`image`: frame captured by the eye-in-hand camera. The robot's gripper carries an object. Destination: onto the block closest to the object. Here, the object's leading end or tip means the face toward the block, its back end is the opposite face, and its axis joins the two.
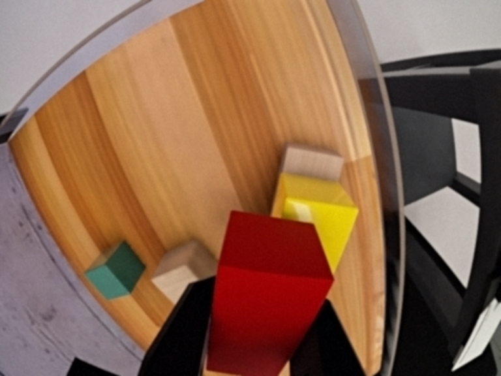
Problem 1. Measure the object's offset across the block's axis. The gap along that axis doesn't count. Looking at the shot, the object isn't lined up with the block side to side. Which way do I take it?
Right
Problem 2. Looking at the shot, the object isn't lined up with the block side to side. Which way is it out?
Left
